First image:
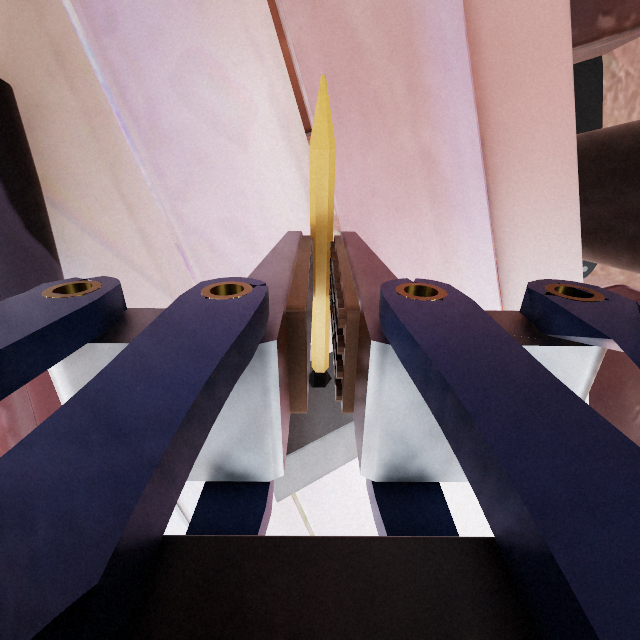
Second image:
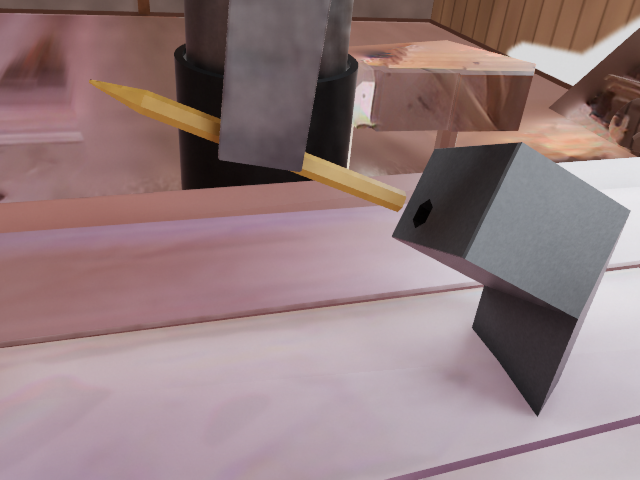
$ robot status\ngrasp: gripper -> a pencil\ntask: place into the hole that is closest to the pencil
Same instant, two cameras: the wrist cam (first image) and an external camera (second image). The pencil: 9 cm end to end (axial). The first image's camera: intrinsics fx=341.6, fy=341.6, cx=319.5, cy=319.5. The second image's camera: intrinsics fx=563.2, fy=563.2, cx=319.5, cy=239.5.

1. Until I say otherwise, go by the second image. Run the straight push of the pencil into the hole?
No. Swing the pencil's rear end 7° toward the top of the picture and 3° nearer to the camera, pivoting on its leading end. Then push it straight in.

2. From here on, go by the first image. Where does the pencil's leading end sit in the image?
[320, 367]

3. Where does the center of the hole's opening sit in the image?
[319, 378]

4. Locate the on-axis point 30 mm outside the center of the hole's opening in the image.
[318, 327]

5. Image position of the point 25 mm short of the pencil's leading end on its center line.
[320, 314]

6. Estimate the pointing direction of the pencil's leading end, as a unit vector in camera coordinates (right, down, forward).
[-0.01, 0.78, 0.63]

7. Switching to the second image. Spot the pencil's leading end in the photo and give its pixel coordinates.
[401, 201]

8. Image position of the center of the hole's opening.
[422, 213]

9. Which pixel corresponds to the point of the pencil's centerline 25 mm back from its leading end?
[322, 171]

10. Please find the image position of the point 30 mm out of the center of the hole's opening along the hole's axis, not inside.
[335, 166]

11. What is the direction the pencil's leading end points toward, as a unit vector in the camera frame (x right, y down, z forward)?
[0.92, 0.33, 0.21]

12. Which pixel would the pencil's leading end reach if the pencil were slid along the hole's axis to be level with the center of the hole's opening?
[421, 213]

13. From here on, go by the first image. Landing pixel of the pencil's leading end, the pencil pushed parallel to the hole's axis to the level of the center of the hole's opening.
[320, 378]
